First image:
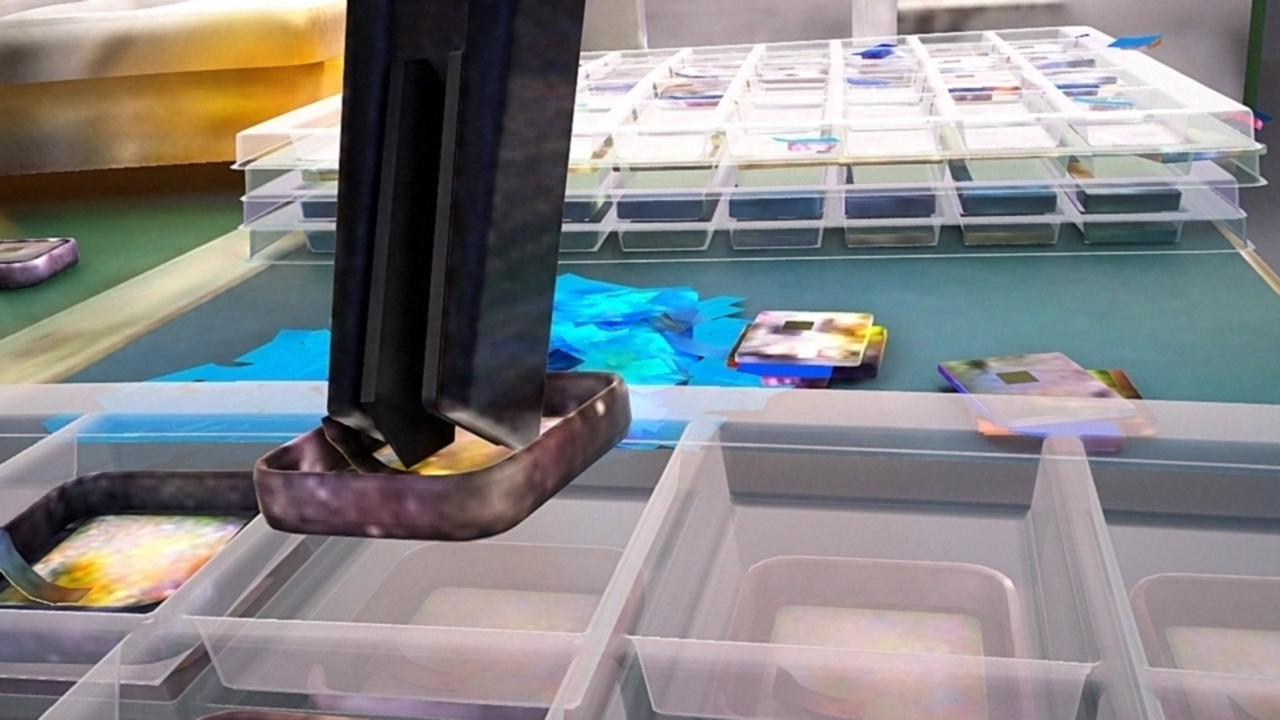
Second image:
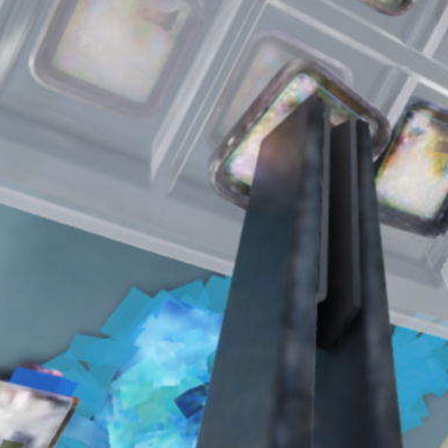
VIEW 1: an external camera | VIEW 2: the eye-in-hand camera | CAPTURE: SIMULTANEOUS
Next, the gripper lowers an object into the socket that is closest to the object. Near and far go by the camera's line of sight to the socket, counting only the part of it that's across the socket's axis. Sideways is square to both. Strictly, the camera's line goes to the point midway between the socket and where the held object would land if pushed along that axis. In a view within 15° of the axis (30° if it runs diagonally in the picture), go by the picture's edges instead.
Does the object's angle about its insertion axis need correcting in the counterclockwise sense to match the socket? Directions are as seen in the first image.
Yes.
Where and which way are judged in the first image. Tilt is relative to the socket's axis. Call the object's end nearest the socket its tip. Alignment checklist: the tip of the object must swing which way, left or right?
left
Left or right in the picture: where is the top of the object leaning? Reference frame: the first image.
Left
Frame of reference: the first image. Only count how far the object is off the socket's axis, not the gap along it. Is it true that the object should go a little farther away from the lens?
No
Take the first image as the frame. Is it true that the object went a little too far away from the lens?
Yes
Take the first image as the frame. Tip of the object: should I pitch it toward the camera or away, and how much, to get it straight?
Away, 5°
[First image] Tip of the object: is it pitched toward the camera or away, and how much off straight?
Toward, 5°
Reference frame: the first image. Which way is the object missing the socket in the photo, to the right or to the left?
It's missing it to the left.
